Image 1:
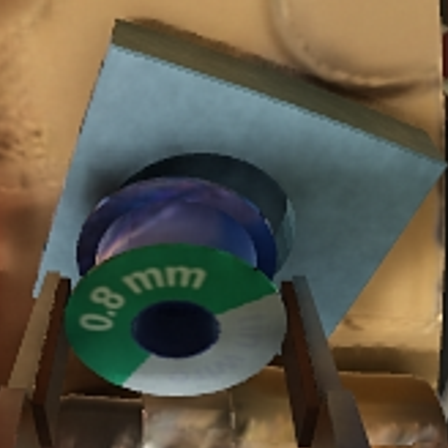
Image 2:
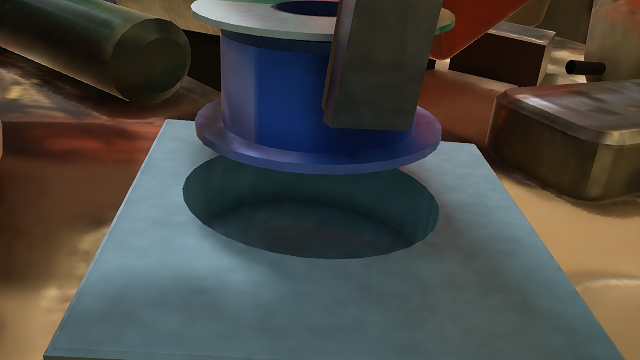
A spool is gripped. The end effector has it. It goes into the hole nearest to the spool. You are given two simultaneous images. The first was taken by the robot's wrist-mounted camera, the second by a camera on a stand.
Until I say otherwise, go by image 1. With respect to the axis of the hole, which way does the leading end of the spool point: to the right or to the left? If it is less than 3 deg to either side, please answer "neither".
neither
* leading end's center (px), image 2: (318, 127)
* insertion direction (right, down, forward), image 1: [-0.08, -0.65, 0.76]
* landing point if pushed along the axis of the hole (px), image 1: (175, 229)
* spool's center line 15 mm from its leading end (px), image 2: (321, 63)
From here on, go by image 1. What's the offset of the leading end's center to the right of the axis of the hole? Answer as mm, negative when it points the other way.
-7
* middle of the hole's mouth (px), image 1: (198, 237)
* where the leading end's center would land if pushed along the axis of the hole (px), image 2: (313, 179)
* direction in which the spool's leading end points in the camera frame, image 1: [-0.05, -0.69, 0.72]
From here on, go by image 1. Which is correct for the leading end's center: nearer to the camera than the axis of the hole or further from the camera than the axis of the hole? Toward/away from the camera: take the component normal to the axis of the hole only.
nearer
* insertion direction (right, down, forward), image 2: [-0.10, 0.91, 0.40]
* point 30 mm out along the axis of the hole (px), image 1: (204, 306)
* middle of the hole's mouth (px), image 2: (312, 192)
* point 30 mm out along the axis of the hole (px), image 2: (325, 65)
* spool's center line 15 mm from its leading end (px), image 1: (175, 296)
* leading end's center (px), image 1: (176, 258)
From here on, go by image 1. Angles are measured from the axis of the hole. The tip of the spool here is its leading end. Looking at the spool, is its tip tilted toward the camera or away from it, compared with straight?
toward
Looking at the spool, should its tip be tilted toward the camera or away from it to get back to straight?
away
